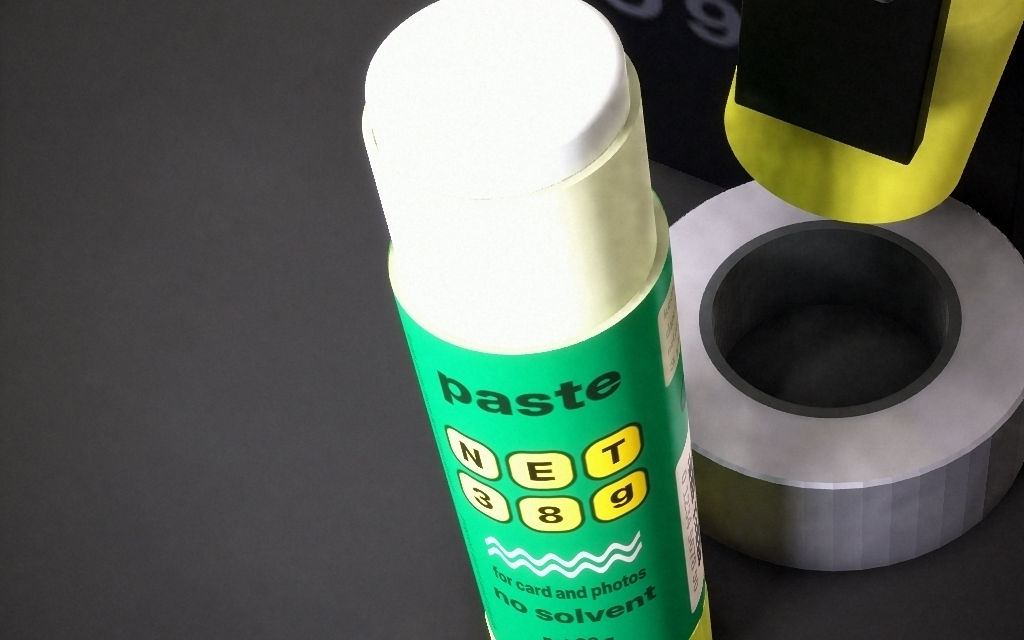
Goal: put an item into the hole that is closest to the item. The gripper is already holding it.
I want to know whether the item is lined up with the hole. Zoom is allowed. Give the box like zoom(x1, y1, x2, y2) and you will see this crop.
zoom(394, 0, 1024, 630)
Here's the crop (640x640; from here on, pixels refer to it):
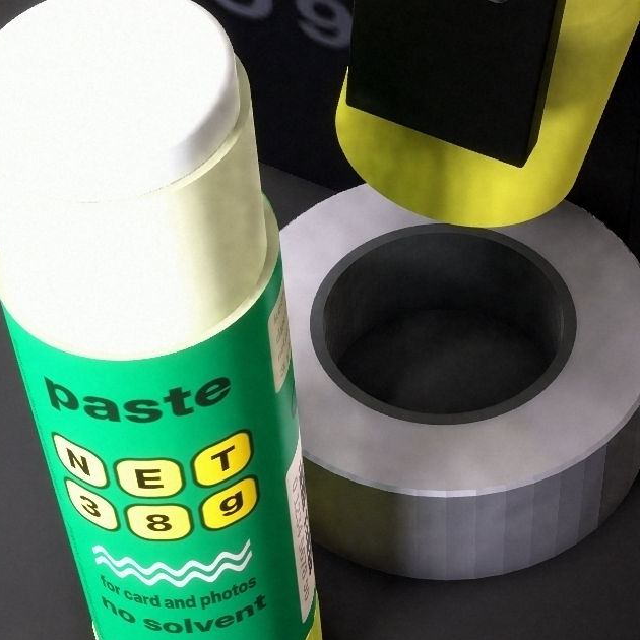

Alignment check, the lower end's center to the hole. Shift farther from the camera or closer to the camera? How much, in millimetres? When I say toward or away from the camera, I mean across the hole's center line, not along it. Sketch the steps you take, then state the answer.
Lower end at (457, 138), hole at (441, 319)
Gap along the axis ≈ 37.9 mm
Pushed straight in, it lands at (455, 331)
Its miss has a component of 12.4 px closer to the camera
Scale that way ≈ 5.43 px/mm
Offset = 12.4 / 5.43 = 2.3 mm
Answer: farther, 2.3 mm

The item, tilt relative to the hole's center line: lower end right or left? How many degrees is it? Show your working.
Lower end at (457, 138)
10 mm back along its center line: (476, 78)
If it were straight, that would be at (457, 78)
The difference has a component of 19.6 px right
At about 8.44 px/mm, that's 19.6 / 8.44 = 2.3 mm
Its tail end leans asin(2.3 / 10) = 13° that way, so its lower end points left
Answer: left, 13°

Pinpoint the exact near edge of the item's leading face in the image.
(458, 226)

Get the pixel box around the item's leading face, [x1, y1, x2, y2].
[336, 55, 578, 228]

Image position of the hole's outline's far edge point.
(442, 232)

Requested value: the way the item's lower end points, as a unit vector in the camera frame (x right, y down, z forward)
[-0.10, 0.64, 0.76]

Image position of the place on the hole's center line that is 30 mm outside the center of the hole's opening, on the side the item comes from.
(441, 170)

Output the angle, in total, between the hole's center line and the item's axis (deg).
13°
